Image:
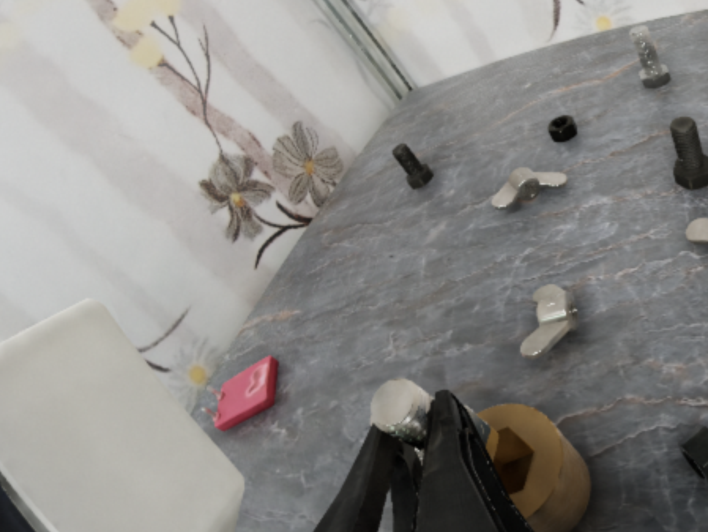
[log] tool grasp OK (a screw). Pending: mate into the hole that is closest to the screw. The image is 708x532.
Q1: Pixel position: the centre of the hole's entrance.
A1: (496, 464)
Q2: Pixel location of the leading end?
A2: (464, 448)
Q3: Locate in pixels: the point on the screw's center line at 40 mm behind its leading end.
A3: (408, 413)
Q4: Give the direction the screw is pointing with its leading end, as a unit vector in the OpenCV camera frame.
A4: [0.48, 0.53, 0.70]
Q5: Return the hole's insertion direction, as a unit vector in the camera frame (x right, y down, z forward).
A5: [0.54, 0.60, 0.59]
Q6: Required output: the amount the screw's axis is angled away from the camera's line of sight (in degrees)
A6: 28 degrees
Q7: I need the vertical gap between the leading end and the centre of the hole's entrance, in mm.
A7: 16.6 mm
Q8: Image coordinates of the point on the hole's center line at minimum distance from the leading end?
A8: (477, 449)
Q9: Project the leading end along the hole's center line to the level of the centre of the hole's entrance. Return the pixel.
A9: (485, 463)
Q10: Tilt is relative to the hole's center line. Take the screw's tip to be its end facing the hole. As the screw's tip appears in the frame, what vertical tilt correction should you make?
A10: Tip tilted down
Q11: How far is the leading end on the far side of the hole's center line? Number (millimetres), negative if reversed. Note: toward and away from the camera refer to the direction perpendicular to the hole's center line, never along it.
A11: +4.4
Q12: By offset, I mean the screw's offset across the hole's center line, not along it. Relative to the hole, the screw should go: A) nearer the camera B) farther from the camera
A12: A
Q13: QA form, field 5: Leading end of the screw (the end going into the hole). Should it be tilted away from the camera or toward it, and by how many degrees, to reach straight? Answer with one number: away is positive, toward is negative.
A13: -8°
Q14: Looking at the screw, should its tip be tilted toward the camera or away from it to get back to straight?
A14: toward
